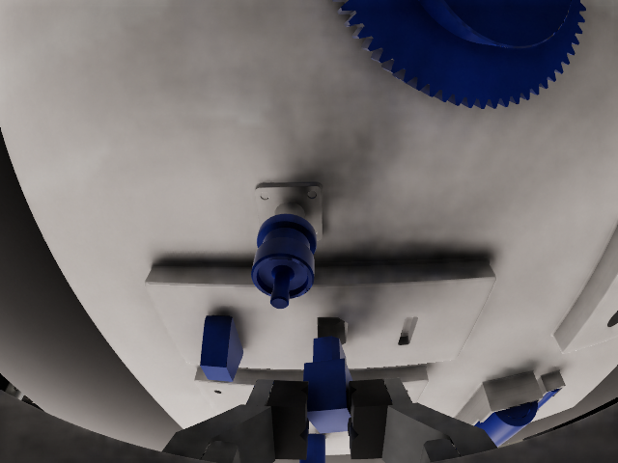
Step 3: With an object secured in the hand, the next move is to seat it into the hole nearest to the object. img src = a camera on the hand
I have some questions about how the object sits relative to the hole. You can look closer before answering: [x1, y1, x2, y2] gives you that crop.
[260, 300, 420, 460]
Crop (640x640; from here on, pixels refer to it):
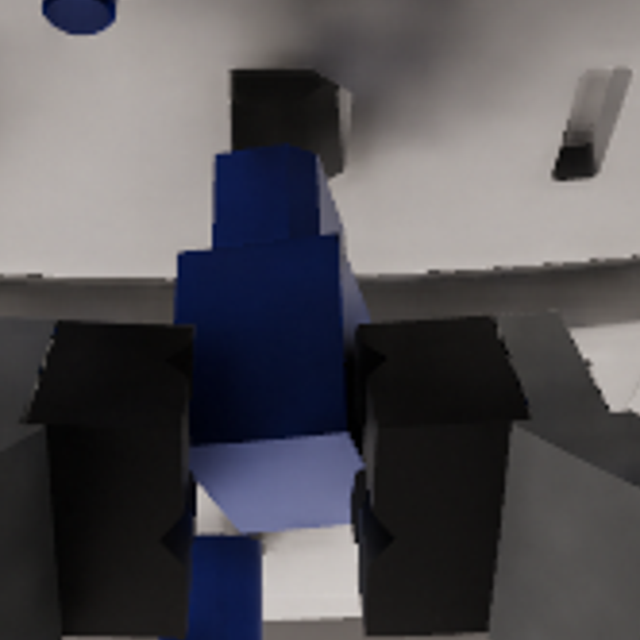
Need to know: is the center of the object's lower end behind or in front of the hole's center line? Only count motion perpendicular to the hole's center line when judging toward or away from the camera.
behind
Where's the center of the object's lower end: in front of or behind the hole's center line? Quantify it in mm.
behind, 1.5 mm
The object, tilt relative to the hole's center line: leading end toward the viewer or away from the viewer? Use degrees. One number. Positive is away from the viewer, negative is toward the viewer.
-1.2
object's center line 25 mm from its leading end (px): (288, 475)
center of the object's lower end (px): (284, 199)
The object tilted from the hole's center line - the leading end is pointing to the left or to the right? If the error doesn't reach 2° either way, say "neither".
neither
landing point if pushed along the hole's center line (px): (282, 145)
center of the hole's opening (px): (284, 135)
